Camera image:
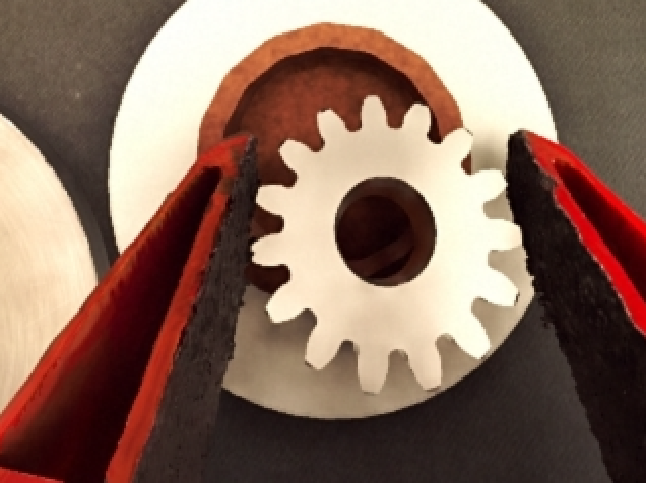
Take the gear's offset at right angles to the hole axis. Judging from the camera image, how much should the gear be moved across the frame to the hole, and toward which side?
9 mm toward the left

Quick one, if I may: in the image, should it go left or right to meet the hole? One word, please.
left

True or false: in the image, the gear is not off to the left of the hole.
True

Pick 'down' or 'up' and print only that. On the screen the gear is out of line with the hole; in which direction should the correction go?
up

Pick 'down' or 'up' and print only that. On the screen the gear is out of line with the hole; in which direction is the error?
down

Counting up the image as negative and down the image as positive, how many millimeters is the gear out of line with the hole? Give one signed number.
+14 mm

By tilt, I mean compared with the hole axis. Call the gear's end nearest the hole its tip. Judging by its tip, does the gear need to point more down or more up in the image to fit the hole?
up

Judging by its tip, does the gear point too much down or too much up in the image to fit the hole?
down

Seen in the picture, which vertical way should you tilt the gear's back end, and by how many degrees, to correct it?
Down, 13°
